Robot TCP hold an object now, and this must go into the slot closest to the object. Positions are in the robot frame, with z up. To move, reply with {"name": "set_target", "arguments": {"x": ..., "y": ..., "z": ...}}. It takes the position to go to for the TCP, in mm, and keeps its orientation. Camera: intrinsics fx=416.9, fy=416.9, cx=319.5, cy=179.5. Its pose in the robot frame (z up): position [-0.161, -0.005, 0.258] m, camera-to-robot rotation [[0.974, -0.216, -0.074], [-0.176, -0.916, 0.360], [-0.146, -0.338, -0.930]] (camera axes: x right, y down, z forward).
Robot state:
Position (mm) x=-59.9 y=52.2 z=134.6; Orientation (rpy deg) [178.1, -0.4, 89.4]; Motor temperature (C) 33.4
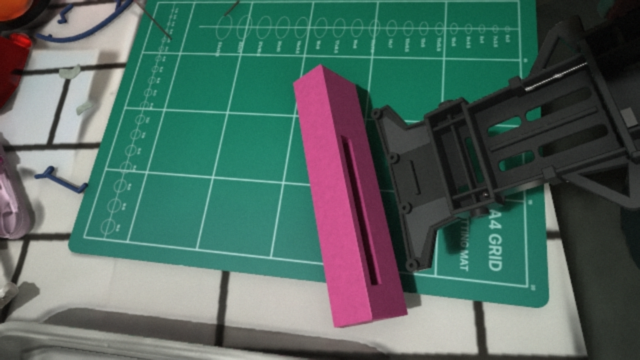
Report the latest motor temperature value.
33.4 C
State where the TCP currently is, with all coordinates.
x=-59.9 y=52.2 z=134.6
